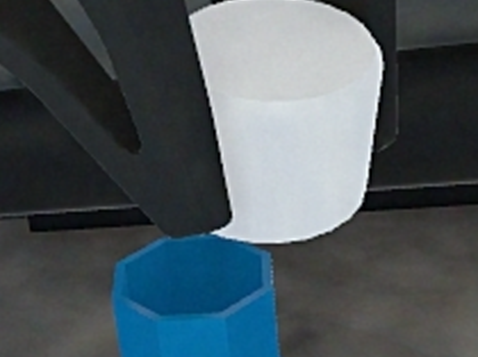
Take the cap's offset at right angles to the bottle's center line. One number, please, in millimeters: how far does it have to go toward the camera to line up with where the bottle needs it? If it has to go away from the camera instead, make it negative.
+11.2 mm
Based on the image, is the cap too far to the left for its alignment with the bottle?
No
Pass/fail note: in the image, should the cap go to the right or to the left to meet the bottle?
To the left
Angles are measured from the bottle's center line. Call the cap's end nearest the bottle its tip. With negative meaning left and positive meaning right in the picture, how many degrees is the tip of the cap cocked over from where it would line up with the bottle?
-6°
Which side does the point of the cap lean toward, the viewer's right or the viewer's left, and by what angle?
The viewer's left, 6°
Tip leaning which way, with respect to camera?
Away from the camera.
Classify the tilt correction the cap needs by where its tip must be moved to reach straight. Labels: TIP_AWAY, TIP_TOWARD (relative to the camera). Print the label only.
TIP_TOWARD
